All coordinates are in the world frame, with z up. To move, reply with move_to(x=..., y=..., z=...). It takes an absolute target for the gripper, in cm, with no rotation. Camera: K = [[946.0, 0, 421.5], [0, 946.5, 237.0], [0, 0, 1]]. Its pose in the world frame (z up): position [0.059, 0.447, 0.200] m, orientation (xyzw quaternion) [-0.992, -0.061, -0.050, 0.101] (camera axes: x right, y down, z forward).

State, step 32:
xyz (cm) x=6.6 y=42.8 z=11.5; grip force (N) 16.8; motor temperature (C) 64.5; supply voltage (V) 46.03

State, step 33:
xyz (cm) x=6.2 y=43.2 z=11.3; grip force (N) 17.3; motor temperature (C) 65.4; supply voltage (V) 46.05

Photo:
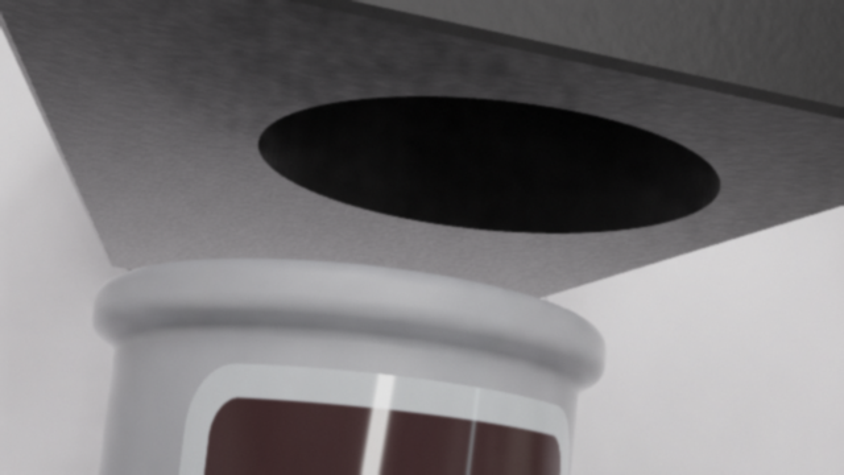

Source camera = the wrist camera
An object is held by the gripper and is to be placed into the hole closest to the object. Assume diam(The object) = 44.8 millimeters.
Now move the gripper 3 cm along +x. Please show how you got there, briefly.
Now at x=6.2 y=43.2 z=11.3
Move by x=3.0 y=0.0 z=0.0
x: 6.2 + 3.0 = 9.2
y: 43.2 + 0.0 = 43.2
z: 11.3 + 0.0 = 11.3
So: move_to(x=9.2, y=43.2, z=11.3)
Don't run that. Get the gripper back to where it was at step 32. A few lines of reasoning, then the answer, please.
Now at x=6.2 y=43.2 z=11.3
Move by x=0.4 y=-0.4 z=0.2
x: 6.2 + 0.4 = 6.6
y: 43.2 - 0.4 = 42.8
z: 11.3 + 0.2 = 11.5
So: move_to(x=6.6, y=42.8, z=11.5)
